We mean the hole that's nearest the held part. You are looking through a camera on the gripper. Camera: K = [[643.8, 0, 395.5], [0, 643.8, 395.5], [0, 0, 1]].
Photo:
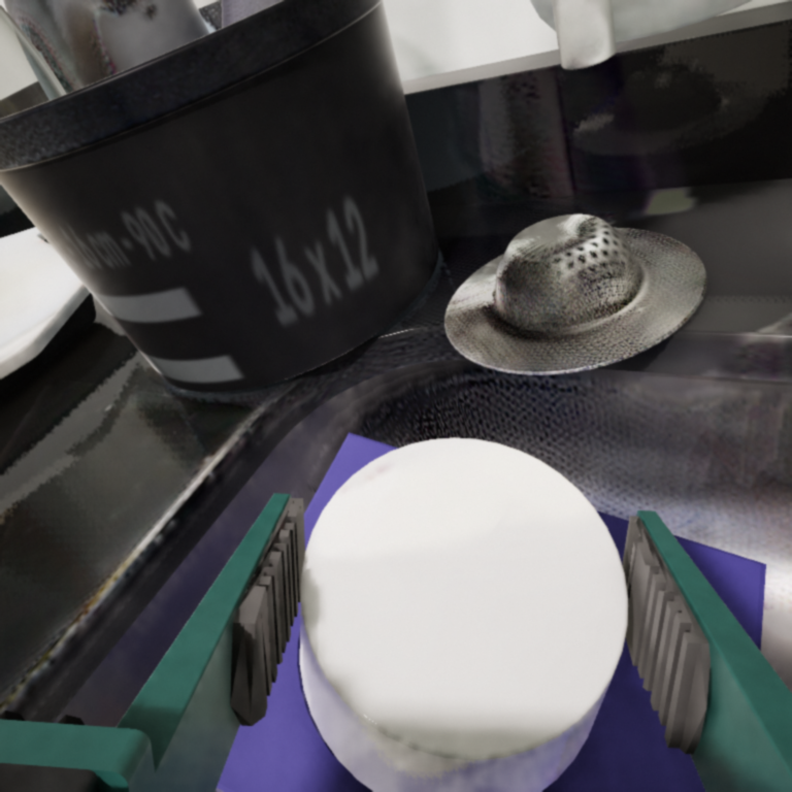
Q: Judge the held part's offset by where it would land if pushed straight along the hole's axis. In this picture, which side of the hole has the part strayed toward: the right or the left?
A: It has strayed toward the right.

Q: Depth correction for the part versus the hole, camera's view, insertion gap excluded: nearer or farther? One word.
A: farther

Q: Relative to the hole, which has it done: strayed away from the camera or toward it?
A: toward

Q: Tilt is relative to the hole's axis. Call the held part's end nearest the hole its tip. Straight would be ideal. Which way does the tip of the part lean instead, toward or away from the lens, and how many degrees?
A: Away from the lens, 2.8°

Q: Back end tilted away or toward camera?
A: toward

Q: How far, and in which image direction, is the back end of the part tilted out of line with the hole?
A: 2.3° to the right

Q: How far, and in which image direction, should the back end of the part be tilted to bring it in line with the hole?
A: 2.3° to the left

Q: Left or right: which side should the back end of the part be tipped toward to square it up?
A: Left
